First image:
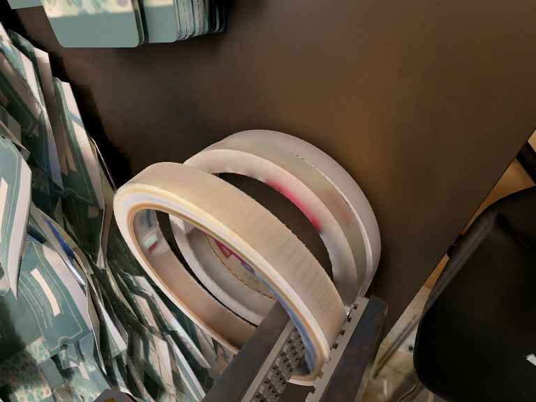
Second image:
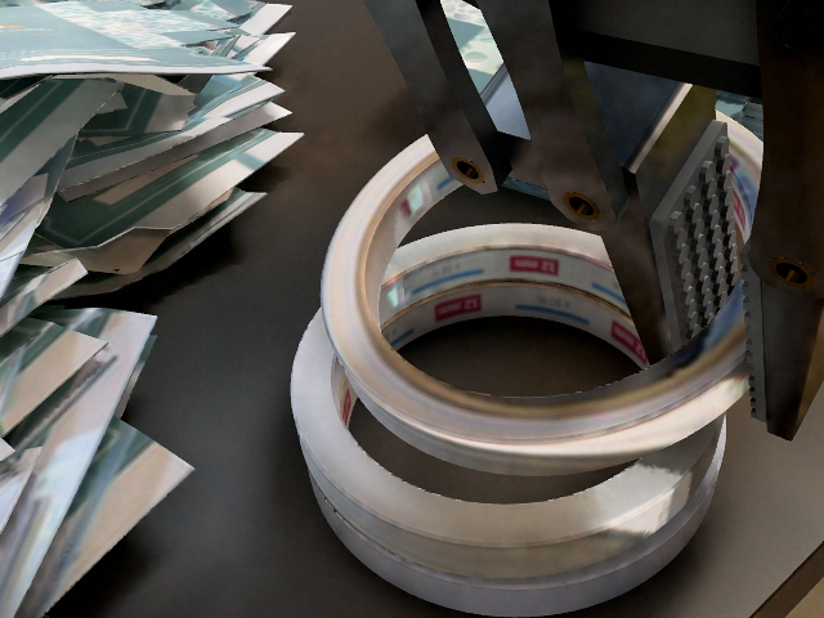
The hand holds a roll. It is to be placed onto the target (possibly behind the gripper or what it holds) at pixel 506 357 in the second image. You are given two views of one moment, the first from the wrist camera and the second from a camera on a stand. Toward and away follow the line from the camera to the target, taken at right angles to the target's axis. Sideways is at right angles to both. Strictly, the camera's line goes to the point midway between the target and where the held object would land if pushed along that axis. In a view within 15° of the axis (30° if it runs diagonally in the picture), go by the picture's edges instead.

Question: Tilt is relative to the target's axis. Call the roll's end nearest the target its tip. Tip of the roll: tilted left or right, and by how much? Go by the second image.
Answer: Right by 9°

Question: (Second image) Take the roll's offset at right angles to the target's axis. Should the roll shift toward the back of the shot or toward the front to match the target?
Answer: Toward the front

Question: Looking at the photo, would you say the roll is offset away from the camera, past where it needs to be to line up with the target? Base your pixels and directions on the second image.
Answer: Yes

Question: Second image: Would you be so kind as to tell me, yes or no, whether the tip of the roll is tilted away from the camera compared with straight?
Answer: Yes

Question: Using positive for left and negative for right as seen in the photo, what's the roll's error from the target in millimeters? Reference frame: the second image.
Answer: -10 mm

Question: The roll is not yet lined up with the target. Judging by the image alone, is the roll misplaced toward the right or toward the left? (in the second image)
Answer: Toward the right

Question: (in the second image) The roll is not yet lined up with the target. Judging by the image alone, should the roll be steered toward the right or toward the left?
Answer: Toward the left
